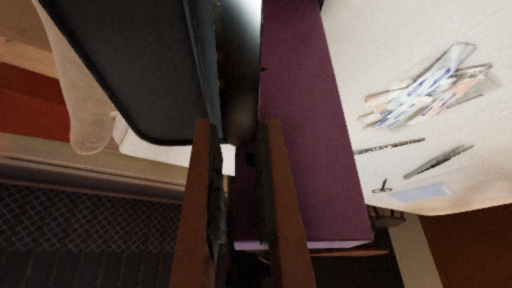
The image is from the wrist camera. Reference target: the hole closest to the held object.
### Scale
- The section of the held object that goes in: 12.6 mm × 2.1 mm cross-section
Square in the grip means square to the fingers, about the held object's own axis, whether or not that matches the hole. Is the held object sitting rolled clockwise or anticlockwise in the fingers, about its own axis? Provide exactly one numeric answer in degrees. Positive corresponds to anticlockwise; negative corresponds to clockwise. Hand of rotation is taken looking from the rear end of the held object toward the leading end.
0

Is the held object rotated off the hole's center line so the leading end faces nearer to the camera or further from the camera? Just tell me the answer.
nearer

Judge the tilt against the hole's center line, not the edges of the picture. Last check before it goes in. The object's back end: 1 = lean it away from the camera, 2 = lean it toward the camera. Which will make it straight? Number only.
2

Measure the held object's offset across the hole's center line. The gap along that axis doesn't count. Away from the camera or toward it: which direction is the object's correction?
Away from the camera.

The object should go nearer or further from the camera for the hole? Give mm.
Further, 1.1 mm.

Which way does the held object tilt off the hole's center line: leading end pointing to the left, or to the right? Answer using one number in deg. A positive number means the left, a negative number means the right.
-1

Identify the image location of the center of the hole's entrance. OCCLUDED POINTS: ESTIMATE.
(265, 159)

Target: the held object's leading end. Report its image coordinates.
(240, 144)

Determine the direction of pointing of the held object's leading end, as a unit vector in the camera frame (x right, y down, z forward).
[-0.04, 0.65, 0.76]

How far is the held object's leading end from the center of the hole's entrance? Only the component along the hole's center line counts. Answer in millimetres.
13.9 mm

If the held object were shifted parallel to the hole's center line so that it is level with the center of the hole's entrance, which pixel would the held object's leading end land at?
(240, 159)

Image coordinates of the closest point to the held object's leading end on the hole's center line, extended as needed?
(268, 144)

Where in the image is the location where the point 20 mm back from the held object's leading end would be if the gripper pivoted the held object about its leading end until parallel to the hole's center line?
(239, 113)
